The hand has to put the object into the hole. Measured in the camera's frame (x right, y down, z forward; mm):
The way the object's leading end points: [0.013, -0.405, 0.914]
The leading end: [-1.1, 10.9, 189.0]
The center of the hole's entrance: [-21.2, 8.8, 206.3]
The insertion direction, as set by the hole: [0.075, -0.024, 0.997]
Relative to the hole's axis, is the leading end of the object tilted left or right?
Left
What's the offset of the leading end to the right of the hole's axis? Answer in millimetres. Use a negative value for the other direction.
21.4
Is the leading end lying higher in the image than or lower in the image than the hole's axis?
Lower
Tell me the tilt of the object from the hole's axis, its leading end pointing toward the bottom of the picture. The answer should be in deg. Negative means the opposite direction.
-22
